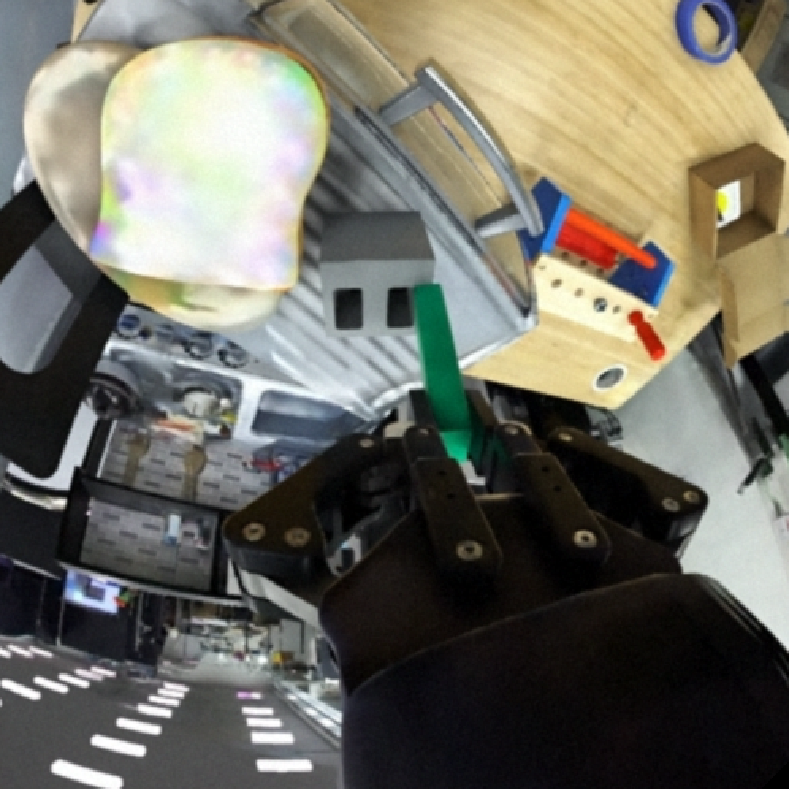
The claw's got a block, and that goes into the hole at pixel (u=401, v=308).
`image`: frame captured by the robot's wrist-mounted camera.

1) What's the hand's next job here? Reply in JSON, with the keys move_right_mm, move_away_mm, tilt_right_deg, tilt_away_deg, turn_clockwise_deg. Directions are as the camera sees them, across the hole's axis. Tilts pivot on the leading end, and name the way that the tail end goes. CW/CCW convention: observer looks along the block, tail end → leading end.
{"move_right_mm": -14.7, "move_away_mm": 0.1, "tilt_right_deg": 2, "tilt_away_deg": 0, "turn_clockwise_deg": 7}
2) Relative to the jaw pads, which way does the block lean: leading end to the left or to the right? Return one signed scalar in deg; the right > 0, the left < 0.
-1.2
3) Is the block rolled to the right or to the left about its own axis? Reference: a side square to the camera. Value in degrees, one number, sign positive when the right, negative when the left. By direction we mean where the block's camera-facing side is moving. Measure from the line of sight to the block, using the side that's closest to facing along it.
+7.0
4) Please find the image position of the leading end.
(427, 304)
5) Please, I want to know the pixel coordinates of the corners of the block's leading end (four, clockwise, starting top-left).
(412, 284), (441, 282), (441, 322), (414, 324)
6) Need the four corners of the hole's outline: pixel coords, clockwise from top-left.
(387, 287), (417, 287), (413, 327), (386, 328)
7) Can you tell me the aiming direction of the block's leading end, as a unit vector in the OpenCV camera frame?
[-0.02, -0.76, 0.65]
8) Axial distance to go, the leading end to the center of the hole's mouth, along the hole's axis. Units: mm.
1 mm
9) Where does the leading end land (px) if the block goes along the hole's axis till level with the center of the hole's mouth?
(427, 303)
